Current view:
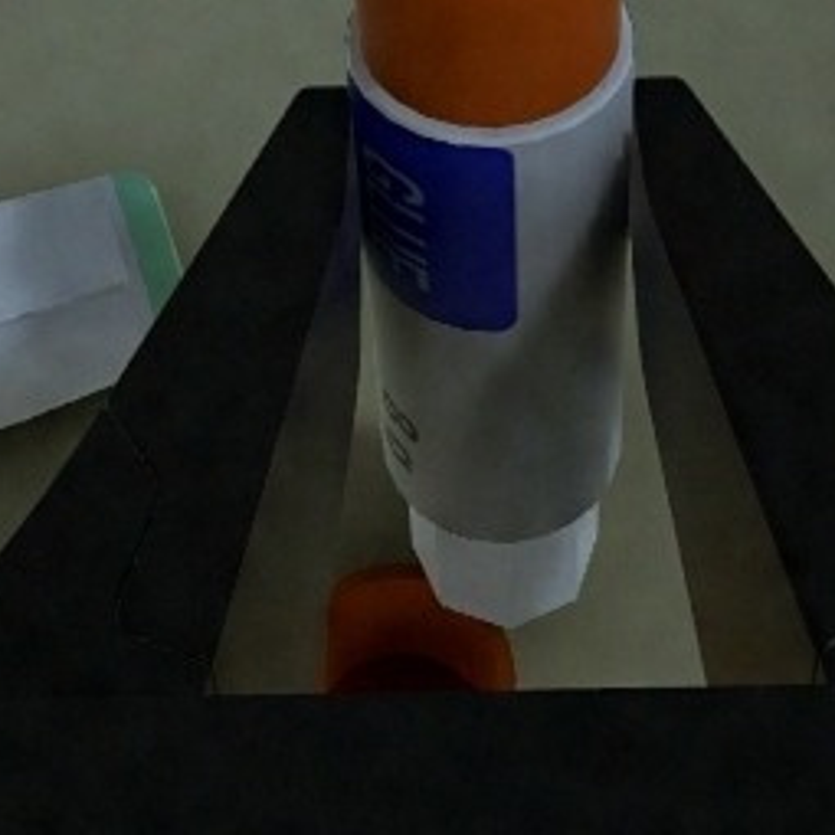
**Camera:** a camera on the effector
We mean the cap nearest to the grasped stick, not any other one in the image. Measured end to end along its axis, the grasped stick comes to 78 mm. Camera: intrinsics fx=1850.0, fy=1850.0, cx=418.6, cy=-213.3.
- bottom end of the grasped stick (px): (504,539)
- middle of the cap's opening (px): (397,679)
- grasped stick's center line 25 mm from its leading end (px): (499,374)
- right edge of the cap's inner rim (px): (500,679)
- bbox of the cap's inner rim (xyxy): [294, 577, 499, 789]
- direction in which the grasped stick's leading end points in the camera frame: [0.04, 0.80, 0.60]
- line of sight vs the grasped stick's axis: 30.7°
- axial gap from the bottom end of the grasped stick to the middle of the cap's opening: 5.8 mm
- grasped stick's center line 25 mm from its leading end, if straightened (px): (510,401)
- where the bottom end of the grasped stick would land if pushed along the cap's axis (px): (503,567)
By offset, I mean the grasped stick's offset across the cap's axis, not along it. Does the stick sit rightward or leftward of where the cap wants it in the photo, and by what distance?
Rightward, 9.8 mm
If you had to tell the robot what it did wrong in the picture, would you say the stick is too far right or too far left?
I'd say it's too far right.
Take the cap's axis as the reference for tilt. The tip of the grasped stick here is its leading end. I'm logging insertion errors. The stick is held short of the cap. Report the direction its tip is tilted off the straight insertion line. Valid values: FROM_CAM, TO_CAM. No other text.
TO_CAM
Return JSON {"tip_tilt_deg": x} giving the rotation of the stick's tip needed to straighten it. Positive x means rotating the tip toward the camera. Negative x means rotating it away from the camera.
{"tip_tilt_deg": -5.7}
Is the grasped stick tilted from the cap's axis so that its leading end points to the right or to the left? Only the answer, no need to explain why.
right
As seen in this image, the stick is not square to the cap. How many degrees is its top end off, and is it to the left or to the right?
1.9 degrees, to the left
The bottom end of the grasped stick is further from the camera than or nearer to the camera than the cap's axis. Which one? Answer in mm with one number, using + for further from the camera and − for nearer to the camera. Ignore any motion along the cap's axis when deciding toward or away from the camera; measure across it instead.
10.2
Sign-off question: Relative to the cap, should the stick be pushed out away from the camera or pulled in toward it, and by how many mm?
In toward the camera, 10.2 mm
